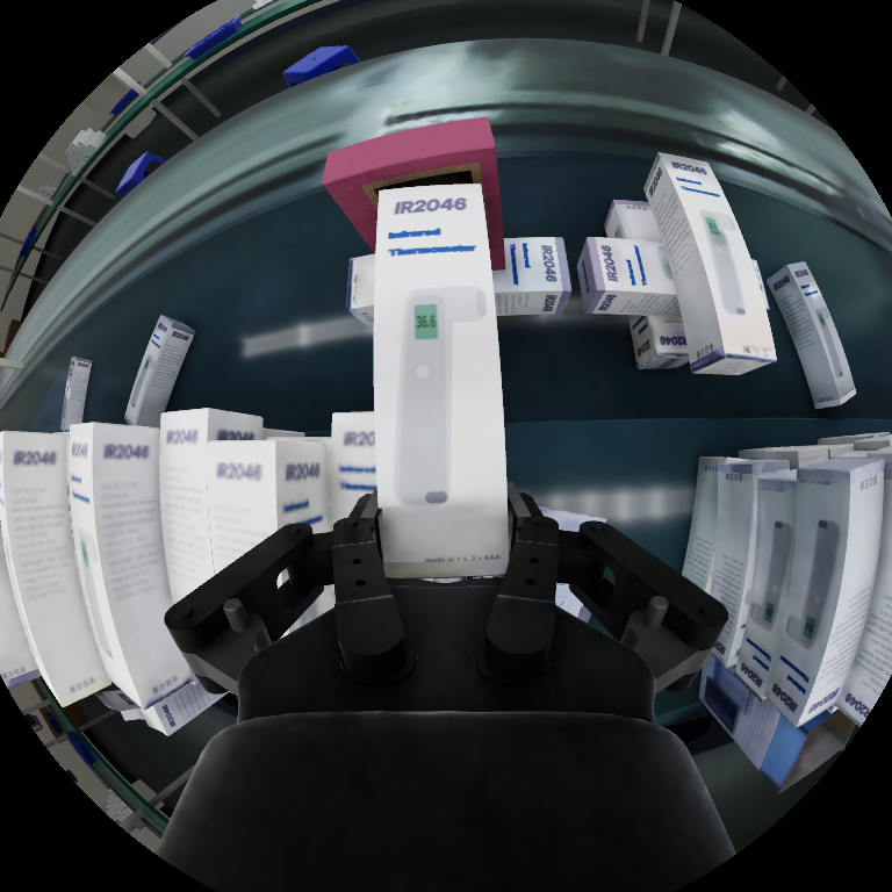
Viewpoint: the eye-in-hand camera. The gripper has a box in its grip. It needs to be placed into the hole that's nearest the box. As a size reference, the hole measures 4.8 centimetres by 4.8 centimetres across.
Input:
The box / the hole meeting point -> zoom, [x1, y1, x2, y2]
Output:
[120, 50, 660, 590]
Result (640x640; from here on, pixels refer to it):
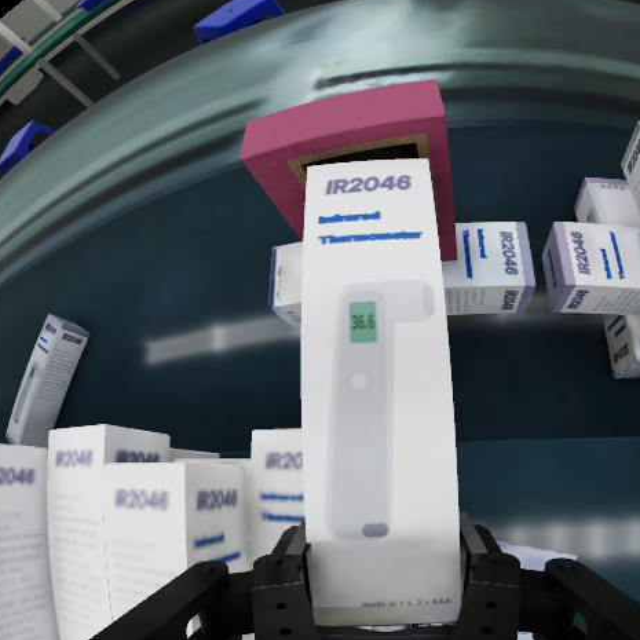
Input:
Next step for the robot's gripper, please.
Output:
Roll the box 9° counterclockwise, as seen from its rear end. Shift the box 1.9 mm farther from the camera. Then slide it straight in.
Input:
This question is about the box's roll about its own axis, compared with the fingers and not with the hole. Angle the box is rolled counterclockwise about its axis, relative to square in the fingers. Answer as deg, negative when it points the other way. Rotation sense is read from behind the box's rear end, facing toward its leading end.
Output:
+1
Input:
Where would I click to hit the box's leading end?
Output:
[370, 194]
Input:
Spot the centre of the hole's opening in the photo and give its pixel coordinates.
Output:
[369, 186]
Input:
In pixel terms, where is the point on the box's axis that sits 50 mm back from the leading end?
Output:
[374, 290]
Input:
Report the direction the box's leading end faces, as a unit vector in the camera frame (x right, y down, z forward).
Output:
[-0.04, -1.00, 0.03]
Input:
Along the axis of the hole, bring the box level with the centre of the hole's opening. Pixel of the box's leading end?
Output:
[370, 183]
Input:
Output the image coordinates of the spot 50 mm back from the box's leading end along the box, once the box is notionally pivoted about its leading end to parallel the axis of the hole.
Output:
[376, 289]
